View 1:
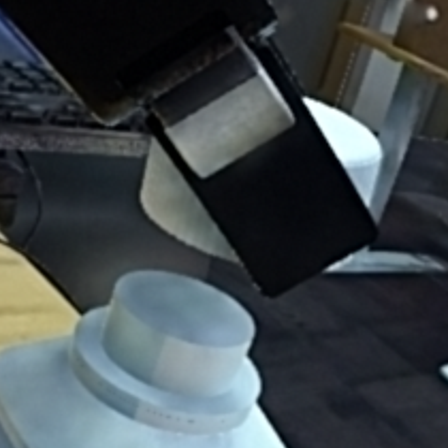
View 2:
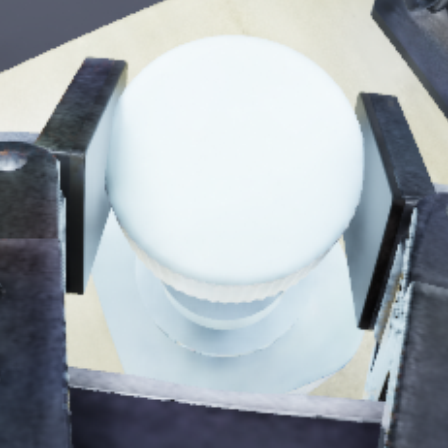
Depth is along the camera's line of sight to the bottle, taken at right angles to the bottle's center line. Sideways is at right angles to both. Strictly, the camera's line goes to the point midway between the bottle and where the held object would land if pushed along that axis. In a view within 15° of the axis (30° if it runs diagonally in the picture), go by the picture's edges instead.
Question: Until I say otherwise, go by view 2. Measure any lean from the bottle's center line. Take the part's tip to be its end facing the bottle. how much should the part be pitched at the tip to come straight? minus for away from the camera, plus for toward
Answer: +6°

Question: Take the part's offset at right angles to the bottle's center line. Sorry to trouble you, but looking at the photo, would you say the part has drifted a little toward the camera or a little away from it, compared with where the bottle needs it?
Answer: away

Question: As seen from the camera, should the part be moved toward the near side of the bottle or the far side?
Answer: near

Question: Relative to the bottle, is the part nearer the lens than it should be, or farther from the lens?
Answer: Farther
